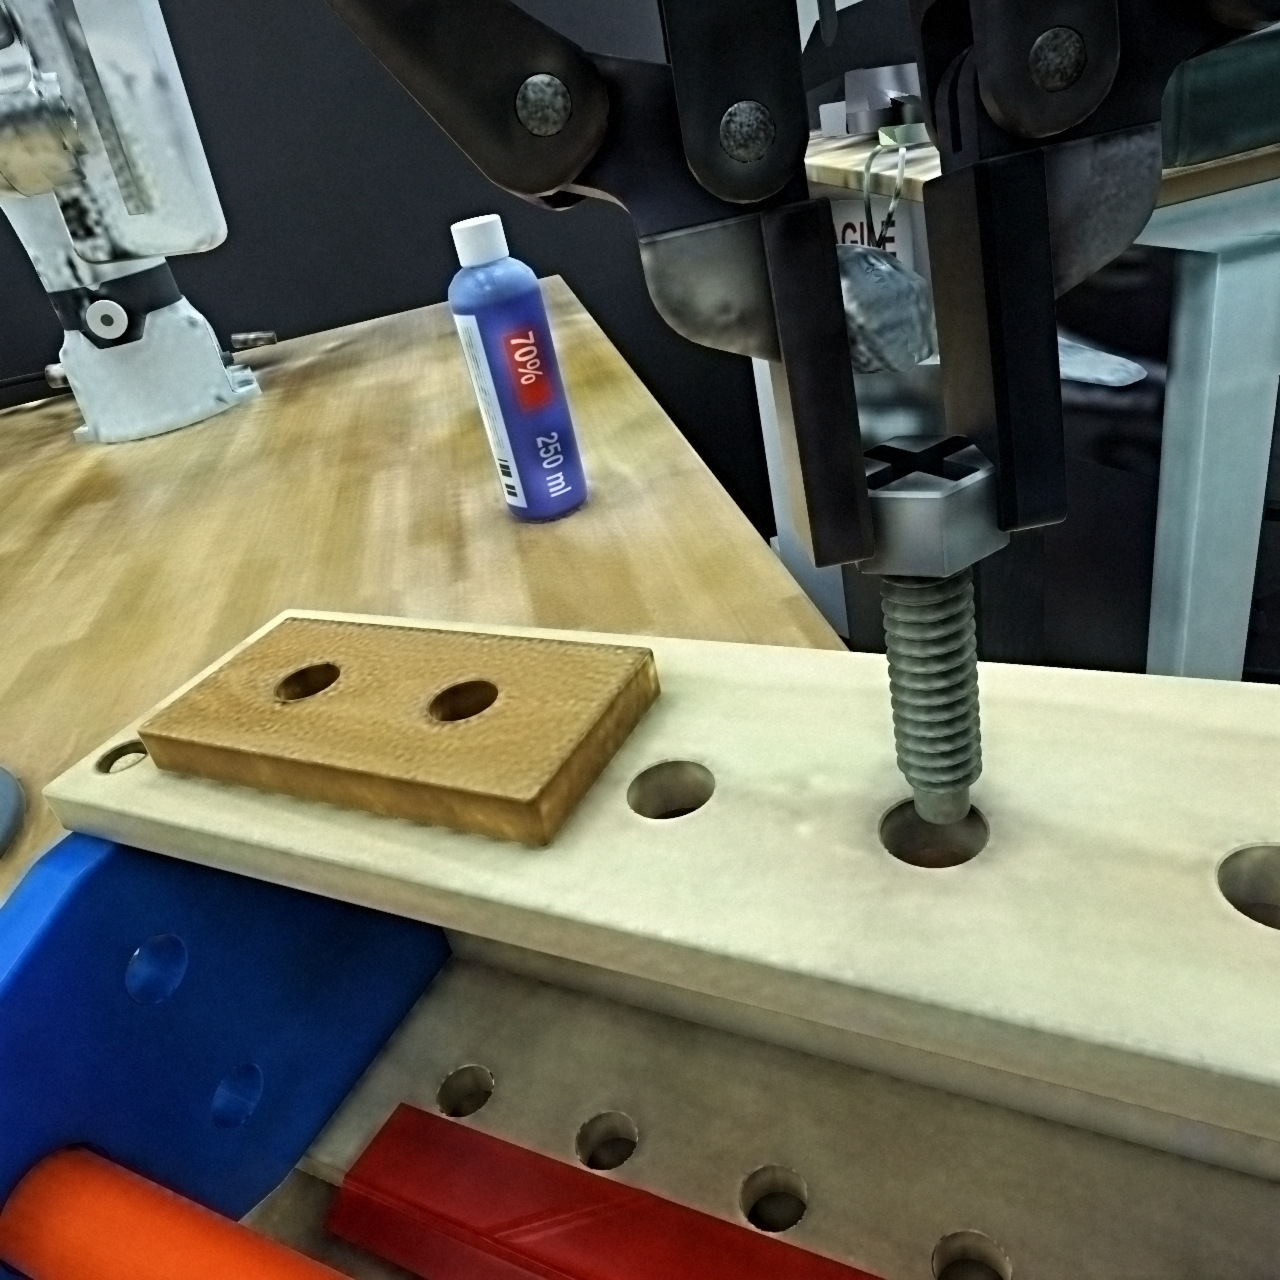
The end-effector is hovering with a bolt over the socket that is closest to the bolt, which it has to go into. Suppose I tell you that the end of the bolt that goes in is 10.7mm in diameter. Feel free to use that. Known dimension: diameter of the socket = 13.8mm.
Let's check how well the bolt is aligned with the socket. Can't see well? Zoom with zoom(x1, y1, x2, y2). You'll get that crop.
zoom(720, 570, 1100, 950)
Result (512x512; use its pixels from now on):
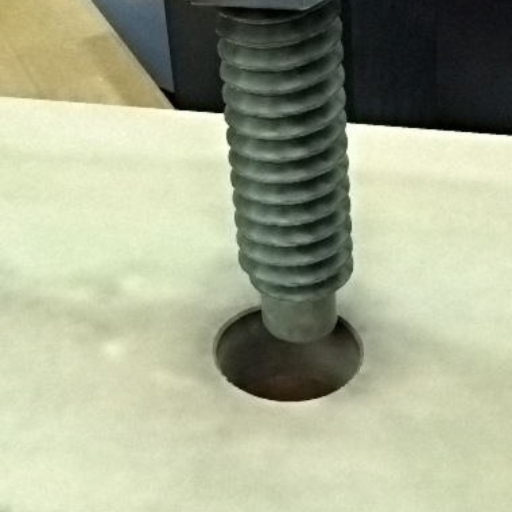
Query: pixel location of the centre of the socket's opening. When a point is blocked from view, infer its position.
(286, 349)
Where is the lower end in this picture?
(299, 321)
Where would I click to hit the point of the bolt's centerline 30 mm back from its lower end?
(281, 70)
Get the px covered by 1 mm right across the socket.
10.3
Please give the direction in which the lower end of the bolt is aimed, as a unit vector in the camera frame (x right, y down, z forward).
[0.20, 0.85, 0.48]
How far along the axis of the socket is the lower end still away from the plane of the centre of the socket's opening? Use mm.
0 mm
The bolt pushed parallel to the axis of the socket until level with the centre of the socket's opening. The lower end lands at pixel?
(300, 324)
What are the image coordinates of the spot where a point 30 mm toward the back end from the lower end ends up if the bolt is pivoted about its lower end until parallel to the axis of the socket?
(285, 71)
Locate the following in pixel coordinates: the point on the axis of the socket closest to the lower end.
(286, 347)
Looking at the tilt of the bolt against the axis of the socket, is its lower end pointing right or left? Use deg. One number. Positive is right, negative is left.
1
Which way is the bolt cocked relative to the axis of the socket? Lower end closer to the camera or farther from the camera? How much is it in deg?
Closer, 1°
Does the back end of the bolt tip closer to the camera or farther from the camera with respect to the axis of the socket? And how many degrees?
Farther, 1°
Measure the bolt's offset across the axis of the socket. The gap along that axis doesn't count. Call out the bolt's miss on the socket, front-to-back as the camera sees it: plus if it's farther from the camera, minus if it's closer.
+4 mm
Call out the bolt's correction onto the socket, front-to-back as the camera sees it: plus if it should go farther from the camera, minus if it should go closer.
-4 mm
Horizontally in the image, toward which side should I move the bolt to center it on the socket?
The left.
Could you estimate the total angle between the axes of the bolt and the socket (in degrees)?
1°
